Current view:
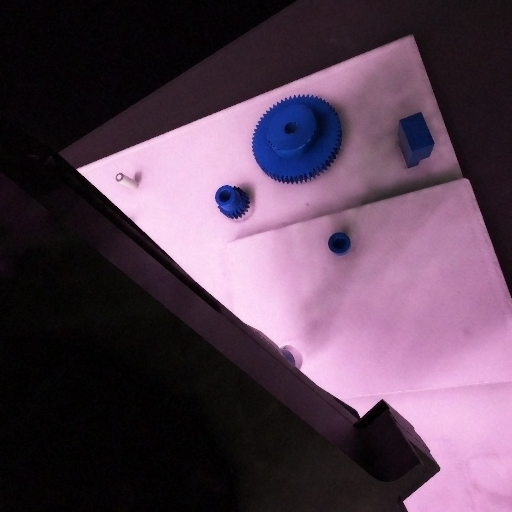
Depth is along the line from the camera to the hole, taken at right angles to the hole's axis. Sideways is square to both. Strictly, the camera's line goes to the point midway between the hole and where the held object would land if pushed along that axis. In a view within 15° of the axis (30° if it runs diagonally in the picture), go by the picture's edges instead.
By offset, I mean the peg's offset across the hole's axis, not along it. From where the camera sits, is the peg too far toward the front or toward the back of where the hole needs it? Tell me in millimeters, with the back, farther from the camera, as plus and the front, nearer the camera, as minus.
-3.2 mm

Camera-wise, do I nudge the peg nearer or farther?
farther

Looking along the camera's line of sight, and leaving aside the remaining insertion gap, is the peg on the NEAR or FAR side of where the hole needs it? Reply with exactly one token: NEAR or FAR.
NEAR
